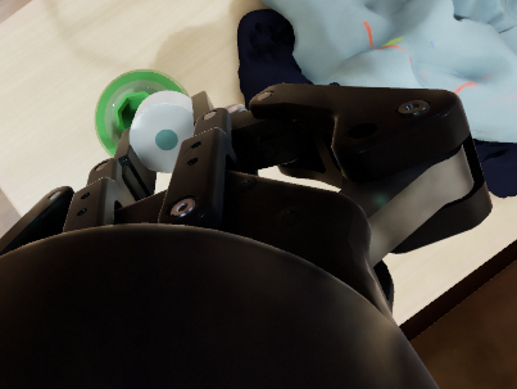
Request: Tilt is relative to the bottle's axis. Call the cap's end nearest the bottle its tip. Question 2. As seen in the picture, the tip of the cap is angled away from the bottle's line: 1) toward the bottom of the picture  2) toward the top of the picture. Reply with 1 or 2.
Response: 2

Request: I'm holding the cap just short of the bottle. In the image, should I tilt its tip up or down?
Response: Down

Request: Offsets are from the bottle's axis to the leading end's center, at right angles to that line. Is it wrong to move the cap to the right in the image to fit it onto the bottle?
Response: Yes

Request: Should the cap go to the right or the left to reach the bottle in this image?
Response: The left

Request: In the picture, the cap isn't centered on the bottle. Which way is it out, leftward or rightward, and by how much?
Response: Rightward, 14.2 mm

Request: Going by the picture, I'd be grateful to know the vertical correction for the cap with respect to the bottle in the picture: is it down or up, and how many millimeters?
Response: Up, 3.7 mm

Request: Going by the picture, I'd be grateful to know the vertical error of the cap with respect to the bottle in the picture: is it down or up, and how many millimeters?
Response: Down, 3.7 mm
